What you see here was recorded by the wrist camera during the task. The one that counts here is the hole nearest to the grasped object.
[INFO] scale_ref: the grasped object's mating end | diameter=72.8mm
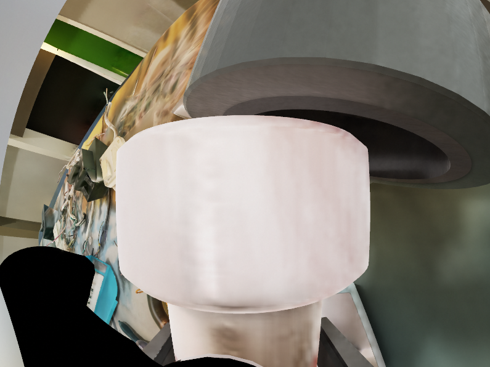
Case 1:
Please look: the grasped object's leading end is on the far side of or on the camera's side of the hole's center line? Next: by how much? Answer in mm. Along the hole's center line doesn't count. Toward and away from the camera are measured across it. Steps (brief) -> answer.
Leading end at (242, 149), hole at (344, 153)
Gap along the axis ≈ 8.5 mm
Pushed straight in, it lands at (248, 123)
Its miss has a component of 9.5 px towards the camera
Scale that way ≈ 0.78 px/mm
Offset = 9.5 / 0.78 = 12.2 mm
So: 12.2 mm to the camera's side

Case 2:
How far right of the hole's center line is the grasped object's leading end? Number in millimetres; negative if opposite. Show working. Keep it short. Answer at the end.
Leading end at (242, 149), hole at (344, 153)
Gap along the axis ≈ 8.5 mm
Pushed straight in, it lands at (248, 123)
Its miss has a component of 100.8 px left
Scale that way ≈ 3.07 px/mm
Offset = 100.8 / 3.07 = 32.8 mm
So: -32.8

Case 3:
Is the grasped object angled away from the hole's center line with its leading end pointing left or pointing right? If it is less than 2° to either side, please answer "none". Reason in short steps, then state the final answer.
Leading end at (242, 149)
50 mm back along its center line: (245, 307)
If it were straight, that would be at (206, 302)
The difference has a component of 38.2 px right
At about 3.12 px/mm, that's 38.2 / 3.12 = 12.2 mm
Its tail end leans asin(12.2 / 50) = 14° that way, so its leading end points left
So: Left
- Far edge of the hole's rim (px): (327, 167)
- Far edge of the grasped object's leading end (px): (255, 163)
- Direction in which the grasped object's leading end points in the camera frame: [-0.01, -1.00, 0.05]
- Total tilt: 14°
